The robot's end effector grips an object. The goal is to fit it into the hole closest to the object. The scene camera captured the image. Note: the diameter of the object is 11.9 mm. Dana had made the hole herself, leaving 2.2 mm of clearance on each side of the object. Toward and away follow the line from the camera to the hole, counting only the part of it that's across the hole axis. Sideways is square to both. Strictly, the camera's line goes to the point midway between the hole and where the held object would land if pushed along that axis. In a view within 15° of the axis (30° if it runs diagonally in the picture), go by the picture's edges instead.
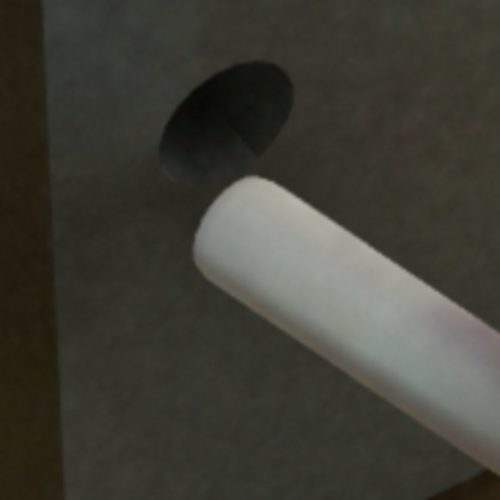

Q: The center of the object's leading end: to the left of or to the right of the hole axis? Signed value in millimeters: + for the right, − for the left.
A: -6
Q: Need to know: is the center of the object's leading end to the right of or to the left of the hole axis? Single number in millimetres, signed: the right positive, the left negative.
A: -6
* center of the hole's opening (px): (226, 124)
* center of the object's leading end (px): (225, 220)
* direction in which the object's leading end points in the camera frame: [-0.70, -0.47, 0.54]
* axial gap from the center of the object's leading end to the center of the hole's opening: 10 mm
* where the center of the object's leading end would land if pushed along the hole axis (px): (172, 157)
